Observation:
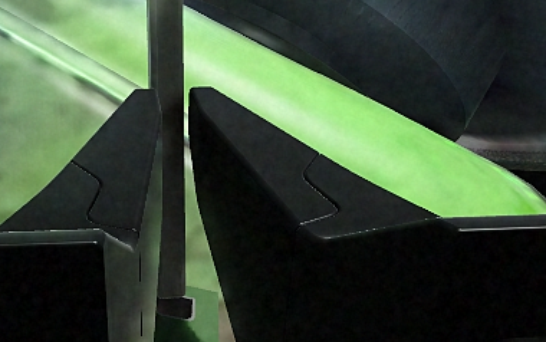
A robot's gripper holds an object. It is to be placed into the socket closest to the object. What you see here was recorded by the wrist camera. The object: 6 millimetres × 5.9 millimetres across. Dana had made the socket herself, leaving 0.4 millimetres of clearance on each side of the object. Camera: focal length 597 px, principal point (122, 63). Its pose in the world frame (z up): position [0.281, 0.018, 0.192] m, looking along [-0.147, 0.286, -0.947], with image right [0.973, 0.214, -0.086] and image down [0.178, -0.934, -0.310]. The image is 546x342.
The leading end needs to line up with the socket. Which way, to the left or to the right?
Right
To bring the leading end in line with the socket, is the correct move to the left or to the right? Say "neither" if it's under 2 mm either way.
neither
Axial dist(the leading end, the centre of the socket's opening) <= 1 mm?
Yes
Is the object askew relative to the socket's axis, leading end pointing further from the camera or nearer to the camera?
Further
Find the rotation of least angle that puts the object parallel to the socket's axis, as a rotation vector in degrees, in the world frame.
[-2, 5, -9]
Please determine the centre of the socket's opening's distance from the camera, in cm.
12.6 cm
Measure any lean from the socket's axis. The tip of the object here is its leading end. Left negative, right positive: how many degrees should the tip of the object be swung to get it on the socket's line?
-10°
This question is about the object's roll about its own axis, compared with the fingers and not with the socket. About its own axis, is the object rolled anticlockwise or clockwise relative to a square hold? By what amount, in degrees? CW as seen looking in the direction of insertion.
Anticlockwise, 3°
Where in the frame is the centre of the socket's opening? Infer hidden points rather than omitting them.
(175, 305)
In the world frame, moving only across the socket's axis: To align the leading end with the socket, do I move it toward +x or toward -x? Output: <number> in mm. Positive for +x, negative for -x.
1.5
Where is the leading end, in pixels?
(169, 291)
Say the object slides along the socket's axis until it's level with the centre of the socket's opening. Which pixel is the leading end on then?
(169, 294)
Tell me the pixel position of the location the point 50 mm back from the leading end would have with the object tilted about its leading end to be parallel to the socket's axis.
(214, 50)
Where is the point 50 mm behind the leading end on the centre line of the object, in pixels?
(165, 48)
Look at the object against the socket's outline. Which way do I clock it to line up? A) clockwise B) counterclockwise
A
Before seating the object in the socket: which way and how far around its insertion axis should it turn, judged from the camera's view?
clockwise 12°
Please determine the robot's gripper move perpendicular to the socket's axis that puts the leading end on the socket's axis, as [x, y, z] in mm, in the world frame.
[1.5, -1.7, 3.0]
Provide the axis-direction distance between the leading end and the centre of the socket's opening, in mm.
0.6 mm
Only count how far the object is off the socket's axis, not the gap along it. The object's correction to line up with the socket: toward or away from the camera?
Toward
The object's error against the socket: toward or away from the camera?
Away
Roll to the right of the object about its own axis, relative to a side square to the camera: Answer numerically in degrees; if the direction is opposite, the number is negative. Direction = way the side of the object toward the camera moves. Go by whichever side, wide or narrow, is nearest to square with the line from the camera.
7
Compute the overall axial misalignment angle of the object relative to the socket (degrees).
10°
